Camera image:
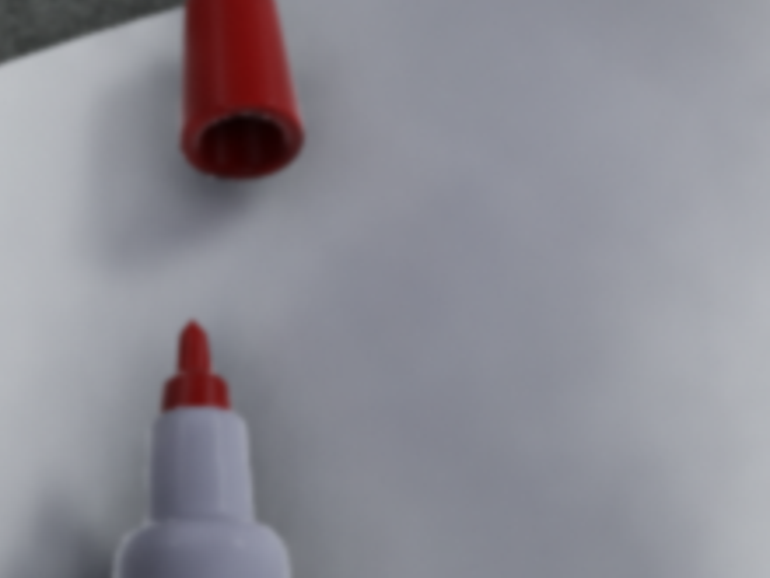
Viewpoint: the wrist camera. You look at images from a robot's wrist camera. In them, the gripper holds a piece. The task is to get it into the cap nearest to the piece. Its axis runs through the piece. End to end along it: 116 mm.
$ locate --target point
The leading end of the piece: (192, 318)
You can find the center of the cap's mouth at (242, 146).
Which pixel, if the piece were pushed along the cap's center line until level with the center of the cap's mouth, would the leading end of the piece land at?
(183, 116)
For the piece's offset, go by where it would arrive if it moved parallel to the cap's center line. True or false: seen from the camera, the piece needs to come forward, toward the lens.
False
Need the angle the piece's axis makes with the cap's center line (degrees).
0 degrees
